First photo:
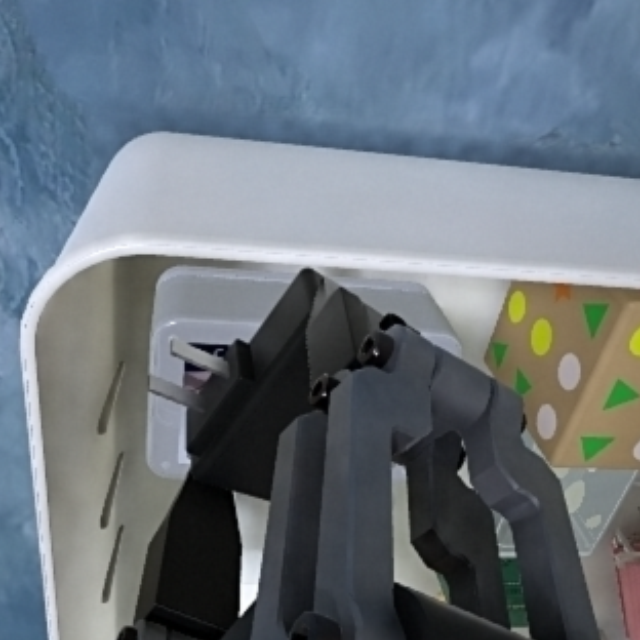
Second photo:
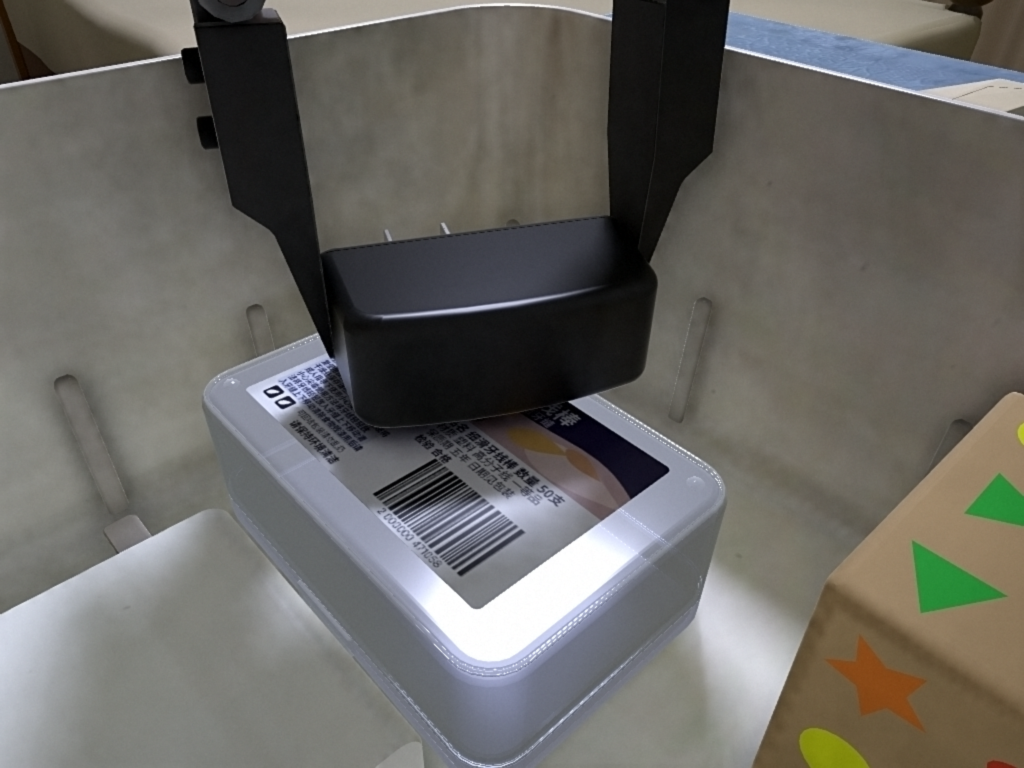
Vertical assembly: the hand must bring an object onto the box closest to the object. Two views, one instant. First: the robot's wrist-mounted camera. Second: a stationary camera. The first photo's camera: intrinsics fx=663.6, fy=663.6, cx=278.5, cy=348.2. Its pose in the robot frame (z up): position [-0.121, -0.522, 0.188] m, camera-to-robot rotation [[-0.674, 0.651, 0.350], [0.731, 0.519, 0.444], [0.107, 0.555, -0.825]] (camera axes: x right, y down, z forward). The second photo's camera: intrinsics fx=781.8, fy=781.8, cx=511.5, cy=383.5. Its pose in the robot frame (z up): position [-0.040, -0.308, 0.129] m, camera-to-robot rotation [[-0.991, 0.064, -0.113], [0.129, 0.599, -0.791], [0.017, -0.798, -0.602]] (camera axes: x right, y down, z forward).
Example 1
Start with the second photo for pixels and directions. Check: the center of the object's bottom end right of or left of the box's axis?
Right
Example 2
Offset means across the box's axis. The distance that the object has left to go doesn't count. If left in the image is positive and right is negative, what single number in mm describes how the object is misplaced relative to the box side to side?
-9.1 mm
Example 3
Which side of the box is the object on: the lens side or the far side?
the far side
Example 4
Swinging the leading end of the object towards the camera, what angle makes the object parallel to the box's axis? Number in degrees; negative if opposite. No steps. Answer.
+1
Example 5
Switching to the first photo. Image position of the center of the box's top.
[301, 412]
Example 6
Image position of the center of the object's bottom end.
[290, 370]
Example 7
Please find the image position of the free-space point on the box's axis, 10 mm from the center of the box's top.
[306, 434]
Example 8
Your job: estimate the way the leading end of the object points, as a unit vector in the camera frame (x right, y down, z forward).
[-0.12, -0.56, 0.82]
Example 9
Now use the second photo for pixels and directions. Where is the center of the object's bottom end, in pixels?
[493, 368]
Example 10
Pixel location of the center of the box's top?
[447, 429]
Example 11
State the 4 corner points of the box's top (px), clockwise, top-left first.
[185, 382], [426, 283], [747, 483], [484, 696]
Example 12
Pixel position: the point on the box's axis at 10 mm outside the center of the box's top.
[445, 385]
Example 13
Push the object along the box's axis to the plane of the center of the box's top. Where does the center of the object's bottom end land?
[493, 378]
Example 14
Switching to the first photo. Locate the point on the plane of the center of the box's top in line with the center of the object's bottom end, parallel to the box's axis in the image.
[289, 365]
